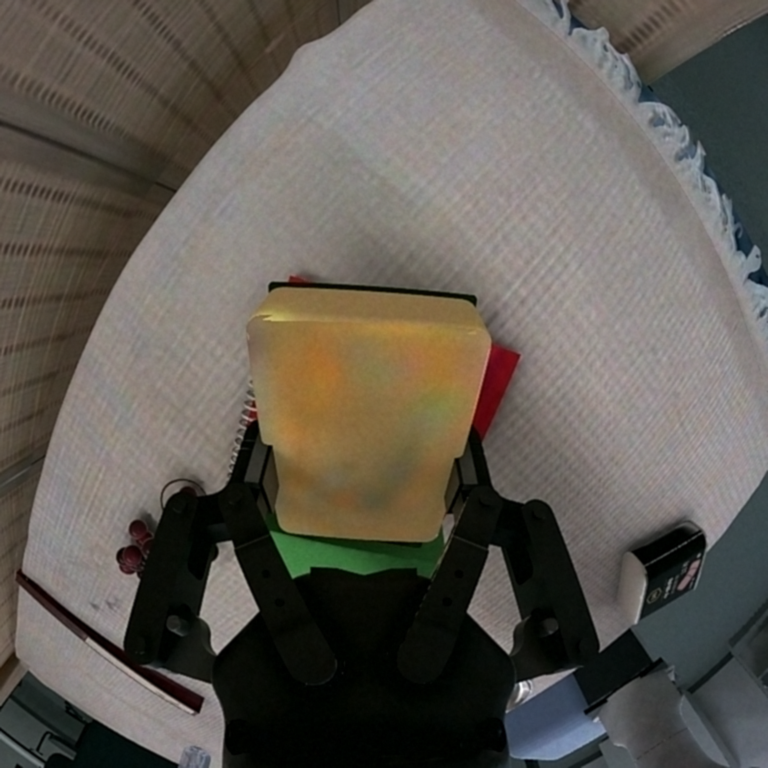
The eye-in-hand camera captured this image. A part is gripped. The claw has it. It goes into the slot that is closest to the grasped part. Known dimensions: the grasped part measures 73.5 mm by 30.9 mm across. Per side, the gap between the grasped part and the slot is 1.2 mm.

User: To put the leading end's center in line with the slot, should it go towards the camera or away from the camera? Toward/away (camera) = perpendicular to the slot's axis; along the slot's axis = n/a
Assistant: Away
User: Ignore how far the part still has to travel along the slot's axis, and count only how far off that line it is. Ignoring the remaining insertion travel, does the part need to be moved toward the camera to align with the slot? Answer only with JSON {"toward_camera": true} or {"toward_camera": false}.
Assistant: {"toward_camera": false}
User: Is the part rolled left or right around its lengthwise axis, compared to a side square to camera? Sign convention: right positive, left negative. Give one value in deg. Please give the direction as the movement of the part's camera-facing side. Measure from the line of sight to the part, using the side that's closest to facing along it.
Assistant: -1.1
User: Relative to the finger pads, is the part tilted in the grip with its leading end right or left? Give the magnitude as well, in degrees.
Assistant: Left, 0.4°
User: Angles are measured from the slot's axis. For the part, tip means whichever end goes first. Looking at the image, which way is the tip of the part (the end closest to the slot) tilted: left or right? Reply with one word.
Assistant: right
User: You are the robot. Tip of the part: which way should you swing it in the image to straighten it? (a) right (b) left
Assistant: b
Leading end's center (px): [359, 514]
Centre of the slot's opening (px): [354, 511]
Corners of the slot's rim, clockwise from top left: [289, 471], [418, 500], [422, 548], [277, 520]
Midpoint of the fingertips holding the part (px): [363, 424]
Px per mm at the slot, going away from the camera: 1.5
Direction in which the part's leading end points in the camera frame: [-0.07, 0.83, 0.56]
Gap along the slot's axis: 13 mm
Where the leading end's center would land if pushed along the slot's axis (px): [352, 528]
